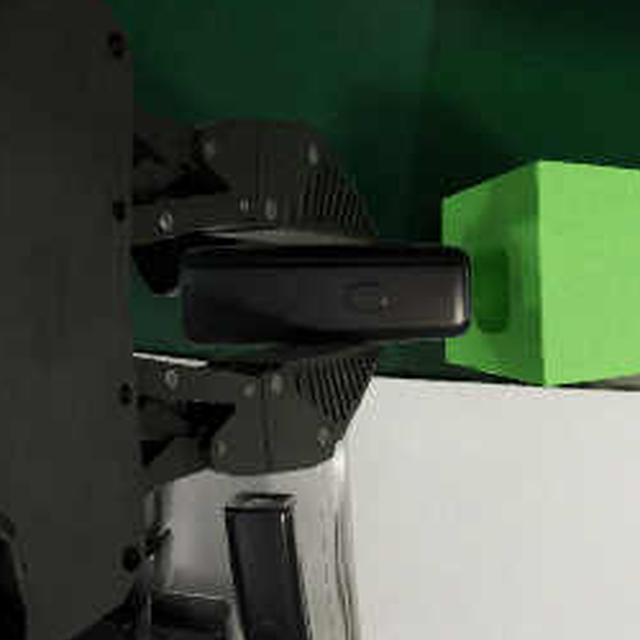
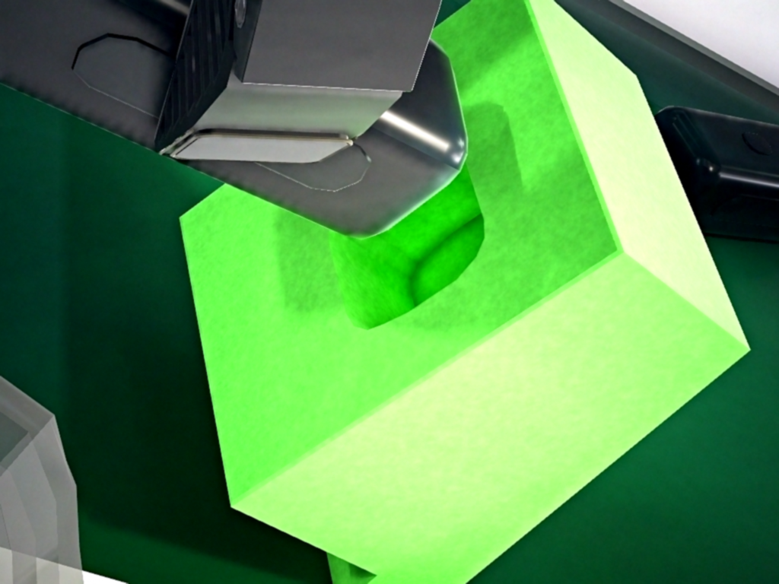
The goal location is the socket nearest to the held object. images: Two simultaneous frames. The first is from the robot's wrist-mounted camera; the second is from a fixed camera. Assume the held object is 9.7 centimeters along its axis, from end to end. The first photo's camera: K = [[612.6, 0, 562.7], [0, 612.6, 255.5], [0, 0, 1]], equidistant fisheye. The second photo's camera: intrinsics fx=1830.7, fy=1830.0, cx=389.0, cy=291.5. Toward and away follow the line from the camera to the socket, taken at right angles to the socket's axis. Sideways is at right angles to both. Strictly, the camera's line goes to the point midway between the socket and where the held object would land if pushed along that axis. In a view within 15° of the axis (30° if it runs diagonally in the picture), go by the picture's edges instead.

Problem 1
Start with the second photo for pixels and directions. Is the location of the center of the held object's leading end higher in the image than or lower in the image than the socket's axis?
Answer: Higher
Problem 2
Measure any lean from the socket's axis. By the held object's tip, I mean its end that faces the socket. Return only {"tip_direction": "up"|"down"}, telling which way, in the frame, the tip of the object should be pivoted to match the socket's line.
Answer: {"tip_direction": "down"}
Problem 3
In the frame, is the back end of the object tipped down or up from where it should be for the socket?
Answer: down
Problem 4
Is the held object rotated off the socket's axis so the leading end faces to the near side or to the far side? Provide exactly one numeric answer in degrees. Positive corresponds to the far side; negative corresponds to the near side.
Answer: -4
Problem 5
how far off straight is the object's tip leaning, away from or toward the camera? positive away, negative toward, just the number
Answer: -4°
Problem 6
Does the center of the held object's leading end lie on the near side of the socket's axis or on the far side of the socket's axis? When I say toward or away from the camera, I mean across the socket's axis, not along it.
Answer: Near side
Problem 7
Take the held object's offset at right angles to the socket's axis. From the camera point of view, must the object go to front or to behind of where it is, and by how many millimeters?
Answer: To behind, 7 mm
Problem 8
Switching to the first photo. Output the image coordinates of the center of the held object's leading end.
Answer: (464, 289)
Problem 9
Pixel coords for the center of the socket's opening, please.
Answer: (489, 288)
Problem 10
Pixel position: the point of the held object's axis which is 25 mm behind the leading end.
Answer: (394, 291)
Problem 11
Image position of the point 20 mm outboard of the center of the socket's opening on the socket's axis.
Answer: (441, 289)
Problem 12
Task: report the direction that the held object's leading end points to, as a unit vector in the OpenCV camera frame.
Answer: [0.92, -0.01, 0.39]
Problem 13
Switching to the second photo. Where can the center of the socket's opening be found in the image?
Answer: (403, 231)
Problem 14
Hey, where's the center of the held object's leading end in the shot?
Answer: (411, 149)
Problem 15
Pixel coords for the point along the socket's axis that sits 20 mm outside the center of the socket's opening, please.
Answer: (337, 186)
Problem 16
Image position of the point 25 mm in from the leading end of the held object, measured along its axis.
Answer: (309, 98)
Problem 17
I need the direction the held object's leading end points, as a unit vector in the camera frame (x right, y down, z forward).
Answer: [0.72, 0.31, 0.62]
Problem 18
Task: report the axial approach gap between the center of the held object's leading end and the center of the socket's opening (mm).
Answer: 17
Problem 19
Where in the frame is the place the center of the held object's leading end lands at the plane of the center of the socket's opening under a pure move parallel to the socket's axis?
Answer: (465, 189)
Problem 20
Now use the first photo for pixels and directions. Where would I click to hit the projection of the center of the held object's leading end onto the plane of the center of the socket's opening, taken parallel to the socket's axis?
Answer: (507, 288)
